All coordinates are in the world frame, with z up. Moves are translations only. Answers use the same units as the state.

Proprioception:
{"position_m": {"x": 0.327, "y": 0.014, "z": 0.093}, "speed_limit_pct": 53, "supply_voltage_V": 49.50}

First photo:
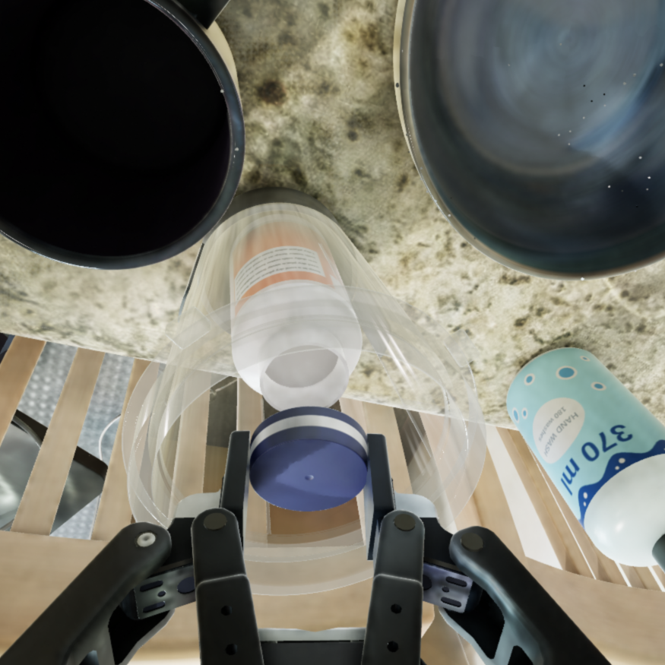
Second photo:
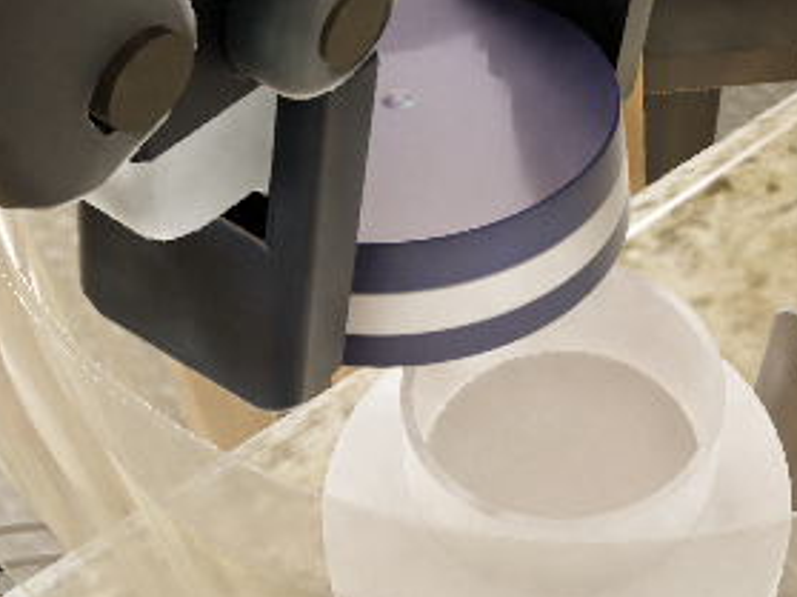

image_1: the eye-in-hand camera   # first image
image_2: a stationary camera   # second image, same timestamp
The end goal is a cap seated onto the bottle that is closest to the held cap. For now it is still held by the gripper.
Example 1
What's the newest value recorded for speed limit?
53%

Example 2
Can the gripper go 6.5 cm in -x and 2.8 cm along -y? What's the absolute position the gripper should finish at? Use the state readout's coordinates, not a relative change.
{"x": 0.262, "y": -0.014, "z": 0.093}

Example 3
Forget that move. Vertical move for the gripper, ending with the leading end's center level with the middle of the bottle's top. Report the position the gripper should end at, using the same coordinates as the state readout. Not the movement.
{"x": 0.327, "y": 0.014, "z": 0.078}
